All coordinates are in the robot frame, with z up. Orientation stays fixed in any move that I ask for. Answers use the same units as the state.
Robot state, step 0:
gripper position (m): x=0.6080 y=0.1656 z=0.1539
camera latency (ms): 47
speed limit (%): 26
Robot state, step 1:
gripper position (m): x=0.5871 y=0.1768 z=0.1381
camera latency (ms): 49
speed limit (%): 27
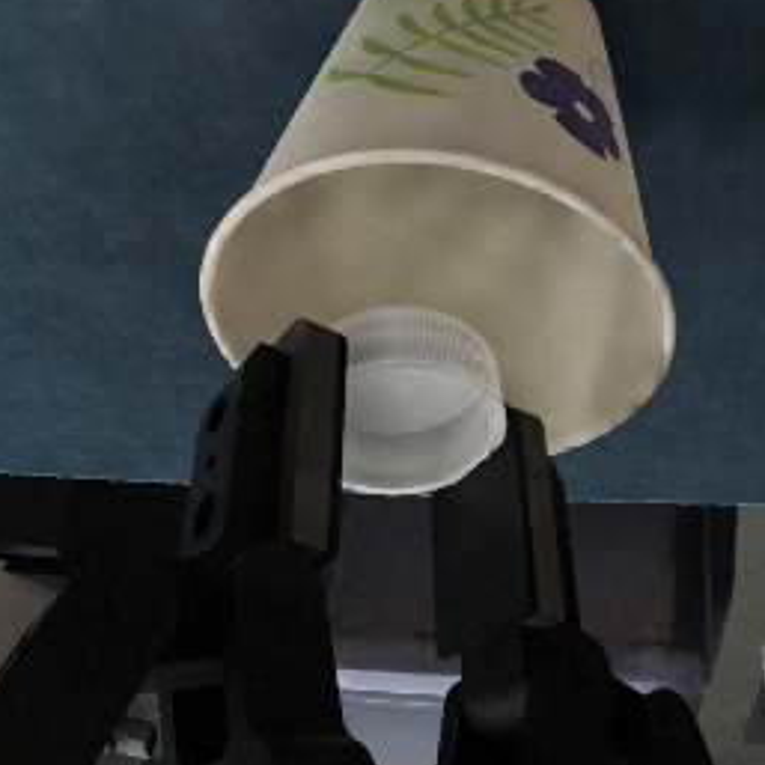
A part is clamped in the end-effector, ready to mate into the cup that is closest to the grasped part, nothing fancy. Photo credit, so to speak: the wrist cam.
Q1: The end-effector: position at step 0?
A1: x=0.6080 y=0.1656 z=0.1539
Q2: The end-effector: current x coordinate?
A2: 0.5871
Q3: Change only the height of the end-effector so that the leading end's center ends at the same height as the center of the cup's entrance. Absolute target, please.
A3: x=0.5871 y=0.1768 z=0.1351
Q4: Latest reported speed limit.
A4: 27%
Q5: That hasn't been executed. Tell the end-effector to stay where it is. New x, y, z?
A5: x=0.5871 y=0.1768 z=0.1381
